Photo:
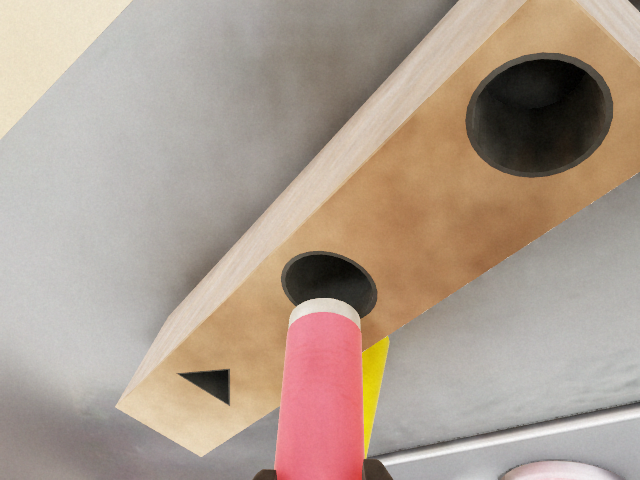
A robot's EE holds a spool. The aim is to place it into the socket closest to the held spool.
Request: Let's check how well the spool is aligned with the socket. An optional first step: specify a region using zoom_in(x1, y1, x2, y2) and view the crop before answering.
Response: zoom_in(130, 150, 460, 480)
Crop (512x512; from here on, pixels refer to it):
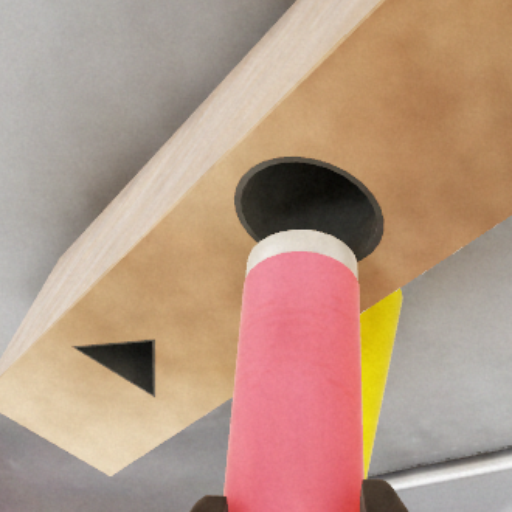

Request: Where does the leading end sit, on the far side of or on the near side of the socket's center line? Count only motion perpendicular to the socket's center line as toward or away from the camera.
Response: far side
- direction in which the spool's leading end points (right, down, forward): [0.03, -0.66, 0.75]
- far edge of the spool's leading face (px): (291, 298)
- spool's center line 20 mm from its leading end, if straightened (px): (268, 371)
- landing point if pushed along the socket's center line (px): (309, 243)
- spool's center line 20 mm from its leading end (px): (298, 375)
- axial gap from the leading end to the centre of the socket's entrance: 5 mm
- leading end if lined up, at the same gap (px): (300, 236)

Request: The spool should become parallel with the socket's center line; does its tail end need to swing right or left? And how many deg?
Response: left, 12°

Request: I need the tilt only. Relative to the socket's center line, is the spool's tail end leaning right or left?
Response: right
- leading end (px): (302, 264)
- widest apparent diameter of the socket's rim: 139 px
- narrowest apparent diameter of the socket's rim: 95 px
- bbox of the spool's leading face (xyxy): [247, 227, 357, 299]
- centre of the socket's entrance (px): (307, 215)
